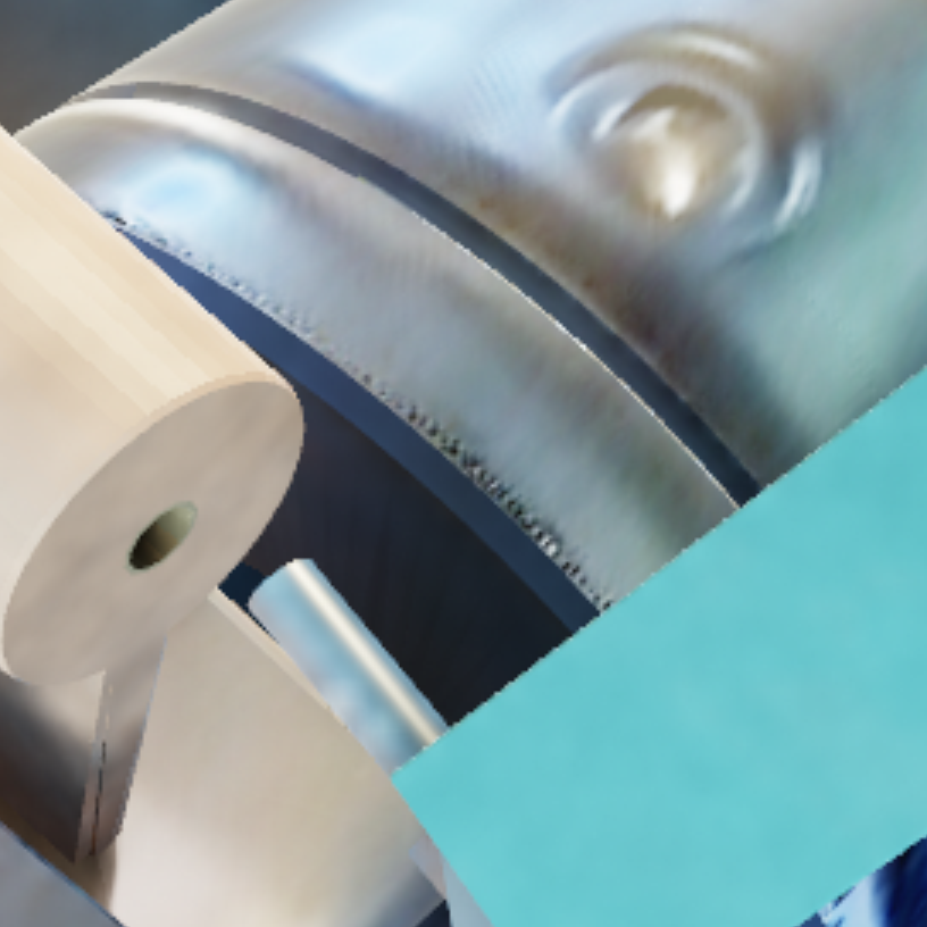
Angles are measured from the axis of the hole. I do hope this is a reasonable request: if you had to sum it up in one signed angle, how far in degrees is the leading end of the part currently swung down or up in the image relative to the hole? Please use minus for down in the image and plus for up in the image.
+8°

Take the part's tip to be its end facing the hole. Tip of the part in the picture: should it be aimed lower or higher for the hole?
lower

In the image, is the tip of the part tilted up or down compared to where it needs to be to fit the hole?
up

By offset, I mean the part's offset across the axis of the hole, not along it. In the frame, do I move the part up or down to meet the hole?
down

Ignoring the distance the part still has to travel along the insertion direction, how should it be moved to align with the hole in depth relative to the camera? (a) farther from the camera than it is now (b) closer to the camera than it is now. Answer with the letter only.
a
